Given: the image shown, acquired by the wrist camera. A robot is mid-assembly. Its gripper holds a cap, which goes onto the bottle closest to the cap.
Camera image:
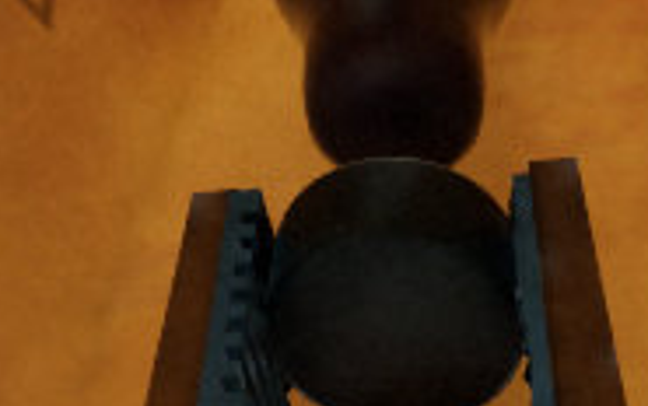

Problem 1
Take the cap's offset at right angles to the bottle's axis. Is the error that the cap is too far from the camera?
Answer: Yes
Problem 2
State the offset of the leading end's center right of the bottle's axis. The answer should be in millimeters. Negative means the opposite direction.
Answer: 0.0
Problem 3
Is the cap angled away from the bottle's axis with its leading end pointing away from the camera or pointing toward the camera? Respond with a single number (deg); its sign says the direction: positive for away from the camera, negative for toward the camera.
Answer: 0
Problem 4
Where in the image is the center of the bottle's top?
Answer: [394, 128]
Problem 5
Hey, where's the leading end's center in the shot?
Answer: [396, 253]
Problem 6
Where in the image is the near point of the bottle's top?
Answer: [393, 65]
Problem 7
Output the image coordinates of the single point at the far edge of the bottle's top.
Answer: [395, 189]
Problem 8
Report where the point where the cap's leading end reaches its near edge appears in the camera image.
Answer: [395, 154]
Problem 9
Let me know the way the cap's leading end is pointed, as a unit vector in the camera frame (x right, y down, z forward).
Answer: [0.10, -0.44, 0.89]
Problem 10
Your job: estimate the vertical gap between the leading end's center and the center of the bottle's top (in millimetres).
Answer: 21.0
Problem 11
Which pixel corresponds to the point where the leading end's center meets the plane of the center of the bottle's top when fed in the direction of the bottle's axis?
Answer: [395, 154]
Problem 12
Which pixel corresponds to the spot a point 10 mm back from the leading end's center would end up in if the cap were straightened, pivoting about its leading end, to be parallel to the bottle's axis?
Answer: [397, 309]
